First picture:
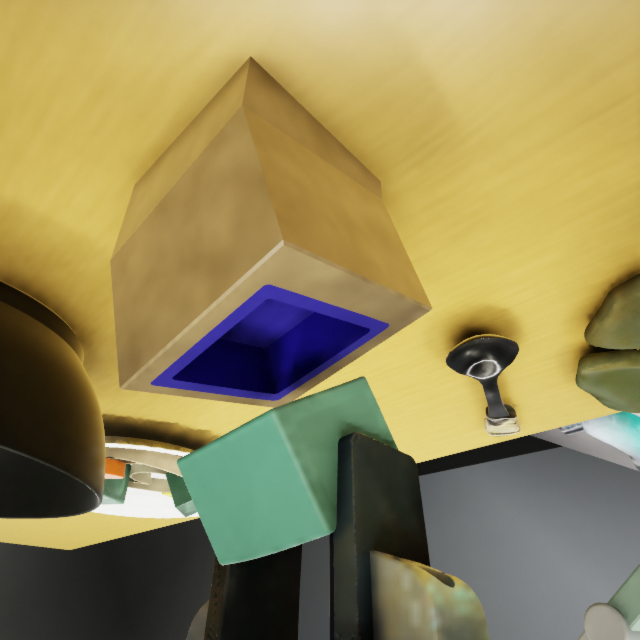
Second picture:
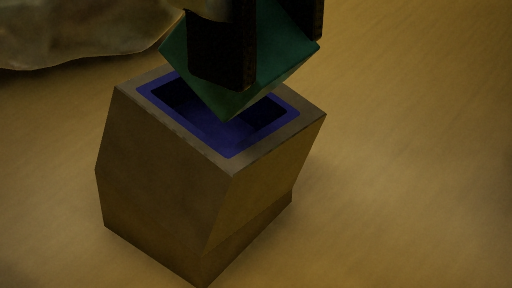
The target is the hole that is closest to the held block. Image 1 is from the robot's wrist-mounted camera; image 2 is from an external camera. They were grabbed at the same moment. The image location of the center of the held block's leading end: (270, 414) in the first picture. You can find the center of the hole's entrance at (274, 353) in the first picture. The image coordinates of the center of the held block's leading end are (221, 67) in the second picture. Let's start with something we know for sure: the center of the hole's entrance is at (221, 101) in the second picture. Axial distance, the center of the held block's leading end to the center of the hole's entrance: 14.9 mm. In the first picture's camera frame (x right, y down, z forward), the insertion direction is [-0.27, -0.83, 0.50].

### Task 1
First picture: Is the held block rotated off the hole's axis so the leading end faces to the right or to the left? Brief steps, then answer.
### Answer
Leading end at (270, 414)
20 mm back along its center line: (306, 494)
If it were straight, that would be at (291, 499)
The difference has a component of 16.3 px to the right
At about 4.55 px/mm, that's 16.3 / 4.55 = 3.6 mm
Its back end leans asin(3.6 / 20) = 10° that way, so its leading end points to the left
Answer: left

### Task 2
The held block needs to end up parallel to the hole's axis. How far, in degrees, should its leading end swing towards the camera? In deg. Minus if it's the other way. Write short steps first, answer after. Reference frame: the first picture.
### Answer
If it were straight, the held block would be seen about 69° from end-on
It's seen about 88° from end-on
Its back end leans 88 - 69 = 19° further from the camera, so its leading end points nearer to the camera
Answer: -19

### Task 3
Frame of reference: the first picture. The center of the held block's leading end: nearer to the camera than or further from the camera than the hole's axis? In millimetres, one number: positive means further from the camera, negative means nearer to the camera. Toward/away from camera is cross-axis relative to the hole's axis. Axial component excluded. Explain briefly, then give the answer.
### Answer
The first picture: leading end at (270, 414), hole at (274, 353)
The second picture: leading end at (221, 67), hole at (221, 101)
Let g be the gap along the axis, d the offset away from the first picture's camera, and s the offset to the right in the first picture
s ≈ -4.3 mm
In the first picture it looks 13.5 mm out along the axis: 0.89 g + 0.46 d + 0.01 s = 13.5
In the second picture it looks 11.0 mm out along the axis: 0.81 g - 0.55 d + 0.2 s = 11.0
Solving: g = 15.0 mm, d = 0.5 mm
Answer: 0.5

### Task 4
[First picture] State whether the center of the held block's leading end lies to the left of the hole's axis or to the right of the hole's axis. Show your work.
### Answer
Leading end at (270, 414), hole at (274, 353)
Gap along the axis ≈ 14.9 mm
Pushed straight in, it lands at (257, 359)
Its miss has a component of 17.2 px to the left
Scale that way ≈ 4.03 px/mm
Offset = 17.2 / 4.03 = 4.3 mm
Answer: left

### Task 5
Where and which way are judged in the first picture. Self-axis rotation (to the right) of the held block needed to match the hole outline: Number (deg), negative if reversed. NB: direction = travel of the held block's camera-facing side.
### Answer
3

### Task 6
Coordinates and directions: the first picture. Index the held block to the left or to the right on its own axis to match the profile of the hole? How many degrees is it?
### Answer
right, 3°
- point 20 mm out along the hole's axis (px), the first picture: (293, 428)
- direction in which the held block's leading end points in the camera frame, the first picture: [-0.43, -0.89, 0.17]
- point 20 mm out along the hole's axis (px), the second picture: (237, 56)
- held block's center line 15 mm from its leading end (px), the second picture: (242, 43)
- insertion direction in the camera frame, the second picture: [-0.30, 0.74, 0.61]
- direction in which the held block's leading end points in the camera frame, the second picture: [-0.50, 0.45, 0.74]
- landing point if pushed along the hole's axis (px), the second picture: (209, 101)

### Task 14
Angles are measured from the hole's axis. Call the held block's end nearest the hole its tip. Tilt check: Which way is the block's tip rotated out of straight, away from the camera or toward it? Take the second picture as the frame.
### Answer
The tip is rotated 15° away from the camera.

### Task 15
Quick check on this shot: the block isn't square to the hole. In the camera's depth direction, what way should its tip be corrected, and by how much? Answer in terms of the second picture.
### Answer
Toward the camera, 15°
